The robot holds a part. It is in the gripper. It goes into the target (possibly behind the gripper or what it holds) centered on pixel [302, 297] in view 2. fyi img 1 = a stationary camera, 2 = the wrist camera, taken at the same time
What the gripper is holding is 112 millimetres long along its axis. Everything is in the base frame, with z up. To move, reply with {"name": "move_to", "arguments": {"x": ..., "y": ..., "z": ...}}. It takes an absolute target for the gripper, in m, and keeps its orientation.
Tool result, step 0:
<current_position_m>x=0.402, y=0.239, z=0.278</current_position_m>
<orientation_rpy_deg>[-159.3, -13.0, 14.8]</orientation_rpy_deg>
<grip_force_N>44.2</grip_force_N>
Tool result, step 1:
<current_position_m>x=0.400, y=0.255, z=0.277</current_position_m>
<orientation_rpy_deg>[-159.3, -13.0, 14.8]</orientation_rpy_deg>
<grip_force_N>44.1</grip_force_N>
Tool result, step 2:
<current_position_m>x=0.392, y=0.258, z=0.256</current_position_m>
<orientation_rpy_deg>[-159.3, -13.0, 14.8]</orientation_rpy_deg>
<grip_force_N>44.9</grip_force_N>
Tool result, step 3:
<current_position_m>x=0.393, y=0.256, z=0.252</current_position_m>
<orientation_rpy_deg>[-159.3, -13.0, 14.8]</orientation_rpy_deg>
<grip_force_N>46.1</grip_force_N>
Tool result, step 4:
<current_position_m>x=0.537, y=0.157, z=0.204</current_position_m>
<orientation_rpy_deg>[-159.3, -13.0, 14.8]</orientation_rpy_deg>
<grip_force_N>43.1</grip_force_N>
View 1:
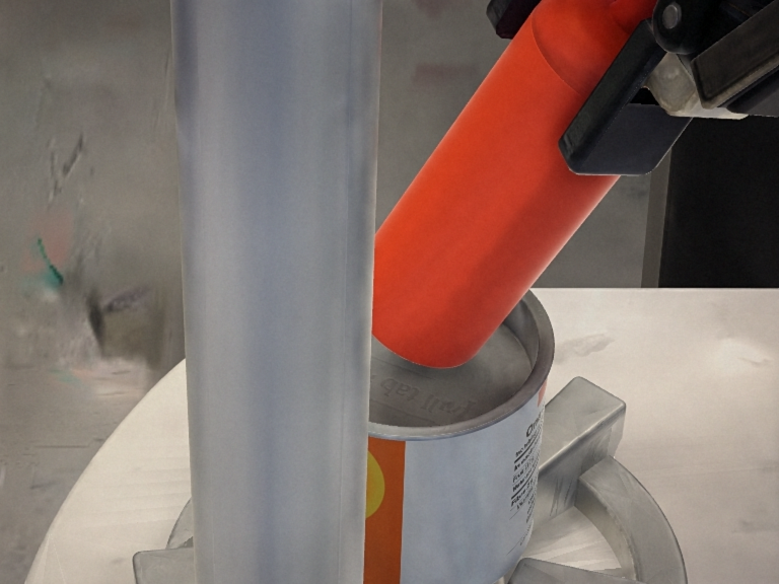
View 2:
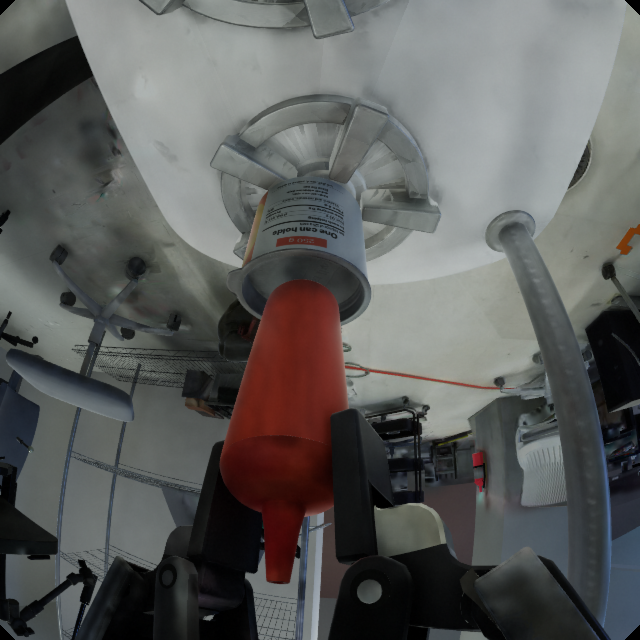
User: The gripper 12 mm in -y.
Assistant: {"name": "move_to", "arguments": {"x": 0.537, "y": 0.145, "z": 0.204}}
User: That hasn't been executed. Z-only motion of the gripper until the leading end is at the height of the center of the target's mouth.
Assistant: {"name": "move_to", "arguments": {"x": 0.537, "y": 0.157, "z": 0.196}}
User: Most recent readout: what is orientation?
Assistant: [-159.3, -13.0, 14.8]
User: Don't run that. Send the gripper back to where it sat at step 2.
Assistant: {"name": "move_to", "arguments": {"x": 0.392, "y": 0.258, "z": 0.256}}
